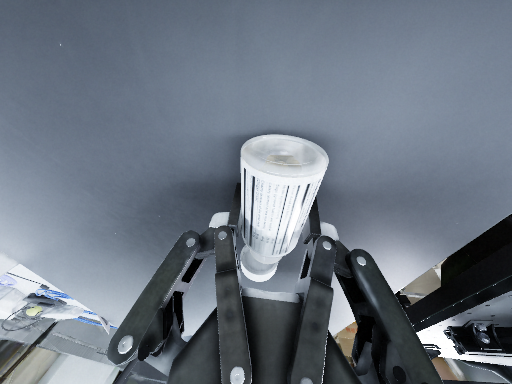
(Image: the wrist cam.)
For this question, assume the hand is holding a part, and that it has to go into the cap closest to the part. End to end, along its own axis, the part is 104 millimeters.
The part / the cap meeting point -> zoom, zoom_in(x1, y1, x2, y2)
zoom_in(160, 80, 390, 310)
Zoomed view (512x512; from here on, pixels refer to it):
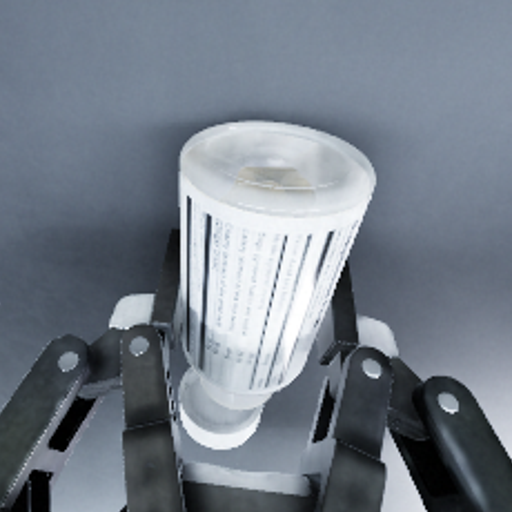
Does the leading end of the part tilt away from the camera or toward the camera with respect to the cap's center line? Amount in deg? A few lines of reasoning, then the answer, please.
If it were straight, the part would be seen about 35° from end-on
It's seen about 31° from end-on
Its back end leans 35 - 31 = 4° toward the camera, so its leading end points away from the camera
=> Away, 4 degrees
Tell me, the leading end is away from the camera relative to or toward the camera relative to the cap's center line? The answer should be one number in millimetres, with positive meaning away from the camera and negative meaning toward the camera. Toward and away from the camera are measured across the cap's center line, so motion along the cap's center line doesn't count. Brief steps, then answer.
Leading end at [237, 371], cap at [221, 391]
Gap along the axis ≈ 14.0 mm
Pushed straight in, it lands at [234, 389]
Its miss has a component of 4.4 px away from the camera
Scale that way ≈ 1.92 px/mm
Offset = 4.4 / 1.92 = 2.3 mm
=> 2.3
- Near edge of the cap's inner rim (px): [215, 428]
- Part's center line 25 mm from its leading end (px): [243, 338]
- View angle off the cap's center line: 32 degrees
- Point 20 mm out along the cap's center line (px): [224, 365]
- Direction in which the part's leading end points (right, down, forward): [-0.05, 0.77, 0.63]
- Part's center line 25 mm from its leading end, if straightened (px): [243, 334]
